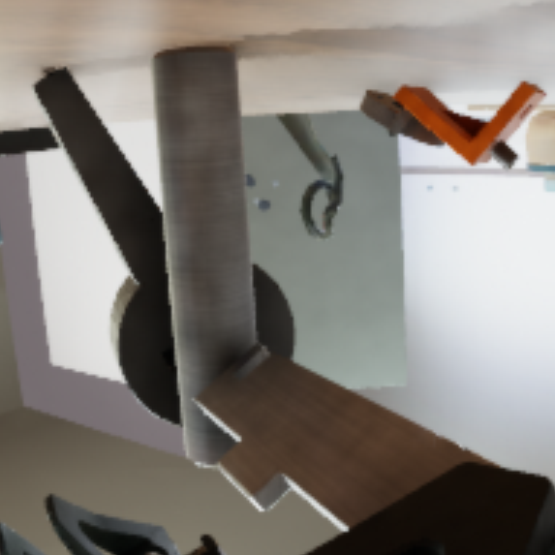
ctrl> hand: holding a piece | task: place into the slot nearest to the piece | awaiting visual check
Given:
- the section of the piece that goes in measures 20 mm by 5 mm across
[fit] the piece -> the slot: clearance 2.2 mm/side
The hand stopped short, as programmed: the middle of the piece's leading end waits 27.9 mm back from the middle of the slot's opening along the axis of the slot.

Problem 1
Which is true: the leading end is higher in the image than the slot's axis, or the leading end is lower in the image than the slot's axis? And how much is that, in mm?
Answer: Lower, 1.6 mm

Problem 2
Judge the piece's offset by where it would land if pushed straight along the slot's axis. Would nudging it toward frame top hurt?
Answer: No

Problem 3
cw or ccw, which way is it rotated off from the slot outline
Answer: ccw

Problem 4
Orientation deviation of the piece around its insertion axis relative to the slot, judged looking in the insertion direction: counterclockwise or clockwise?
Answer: counterclockwise

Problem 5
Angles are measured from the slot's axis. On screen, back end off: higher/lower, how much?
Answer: Higher, 3°

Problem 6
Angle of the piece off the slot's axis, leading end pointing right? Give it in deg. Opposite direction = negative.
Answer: -5
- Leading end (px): (231, 378)
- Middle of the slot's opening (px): (208, 343)
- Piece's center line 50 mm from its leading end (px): (323, 439)
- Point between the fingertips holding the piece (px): (512, 515)
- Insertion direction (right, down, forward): [-0.27, -0.27, 0.92]
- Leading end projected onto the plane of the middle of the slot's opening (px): (205, 349)
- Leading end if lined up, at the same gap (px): (235, 371)
